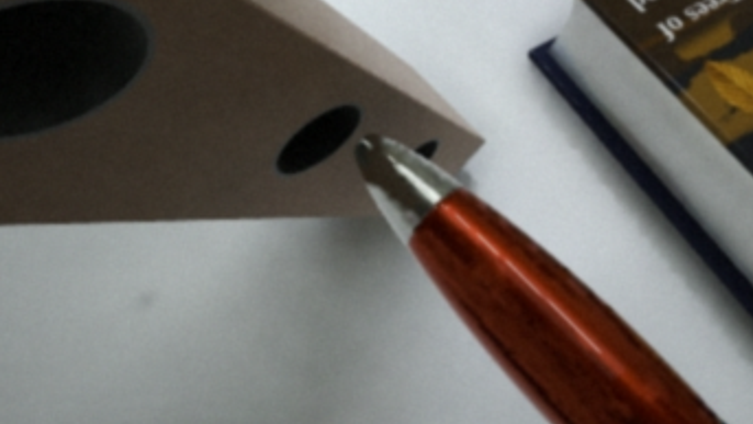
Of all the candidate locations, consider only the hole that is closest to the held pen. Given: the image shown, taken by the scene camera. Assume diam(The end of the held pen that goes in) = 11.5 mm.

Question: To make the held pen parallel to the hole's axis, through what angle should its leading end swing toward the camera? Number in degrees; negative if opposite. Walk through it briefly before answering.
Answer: If it were straight, the held pen would be seen about 68° from end-on
It's seen about 63° from end-on
Its back end leans 68 - 63 = 5° toward the camera, so its leading end points away from the camera
Final answer: 5

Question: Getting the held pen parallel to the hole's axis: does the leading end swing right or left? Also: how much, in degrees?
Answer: Right, 2°

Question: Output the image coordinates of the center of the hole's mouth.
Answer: (321, 139)

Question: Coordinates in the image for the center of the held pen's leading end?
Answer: (364, 143)

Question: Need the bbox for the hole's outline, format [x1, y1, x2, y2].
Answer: [276, 105, 360, 174]

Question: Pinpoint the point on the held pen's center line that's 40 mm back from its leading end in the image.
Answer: (590, 367)

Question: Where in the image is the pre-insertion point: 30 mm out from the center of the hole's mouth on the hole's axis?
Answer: (467, 306)

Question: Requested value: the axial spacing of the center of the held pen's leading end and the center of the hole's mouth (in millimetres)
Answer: 5.0 mm

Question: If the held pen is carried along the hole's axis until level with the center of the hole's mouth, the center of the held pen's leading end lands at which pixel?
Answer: (342, 118)

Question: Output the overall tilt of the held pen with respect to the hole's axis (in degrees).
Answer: 6°
